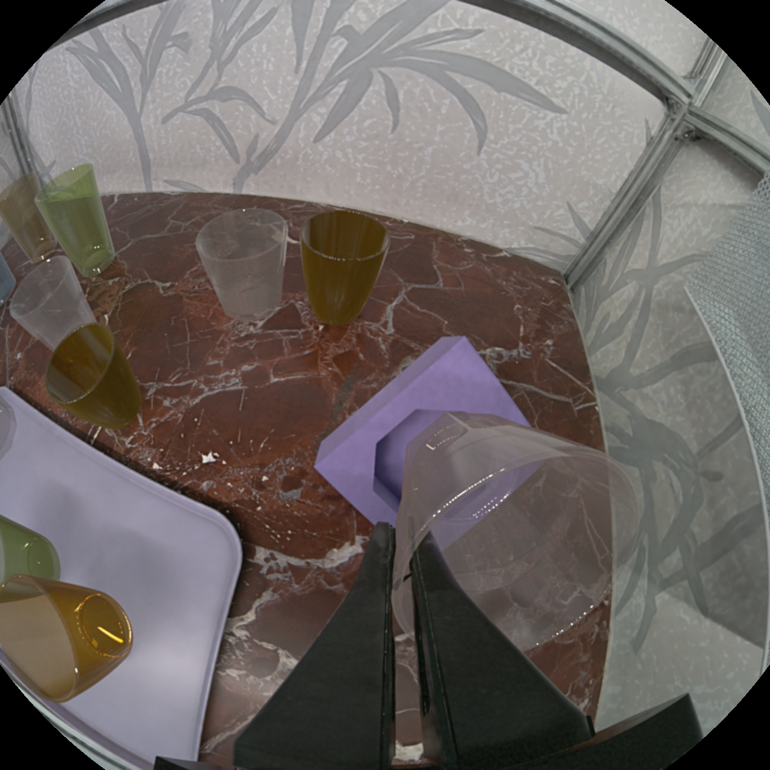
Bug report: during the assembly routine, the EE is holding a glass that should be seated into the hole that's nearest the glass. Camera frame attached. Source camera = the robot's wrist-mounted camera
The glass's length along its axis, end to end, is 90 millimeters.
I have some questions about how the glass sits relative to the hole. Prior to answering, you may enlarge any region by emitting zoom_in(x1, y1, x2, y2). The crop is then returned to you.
zoom_in(320, 270, 600, 550)
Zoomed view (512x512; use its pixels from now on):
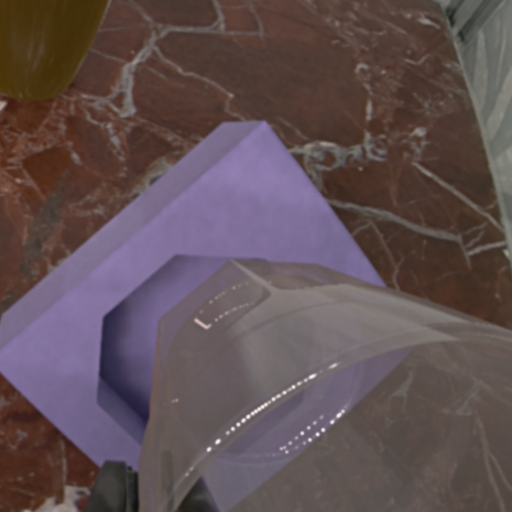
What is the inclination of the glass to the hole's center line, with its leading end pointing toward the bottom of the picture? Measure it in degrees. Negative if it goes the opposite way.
-1
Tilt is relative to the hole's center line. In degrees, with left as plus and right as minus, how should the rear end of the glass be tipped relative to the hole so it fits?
-3°
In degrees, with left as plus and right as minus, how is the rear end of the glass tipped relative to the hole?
+3°
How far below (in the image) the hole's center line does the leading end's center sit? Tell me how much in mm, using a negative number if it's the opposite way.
-7
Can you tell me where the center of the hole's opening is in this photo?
(209, 363)
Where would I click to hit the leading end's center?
(258, 362)
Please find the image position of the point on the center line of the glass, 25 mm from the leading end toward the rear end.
(283, 399)
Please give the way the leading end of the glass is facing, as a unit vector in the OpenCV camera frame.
[-0.04, -0.14, 0.99]
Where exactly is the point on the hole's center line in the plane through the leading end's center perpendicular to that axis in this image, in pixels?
(224, 386)
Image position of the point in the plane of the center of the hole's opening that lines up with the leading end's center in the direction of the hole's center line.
(240, 341)
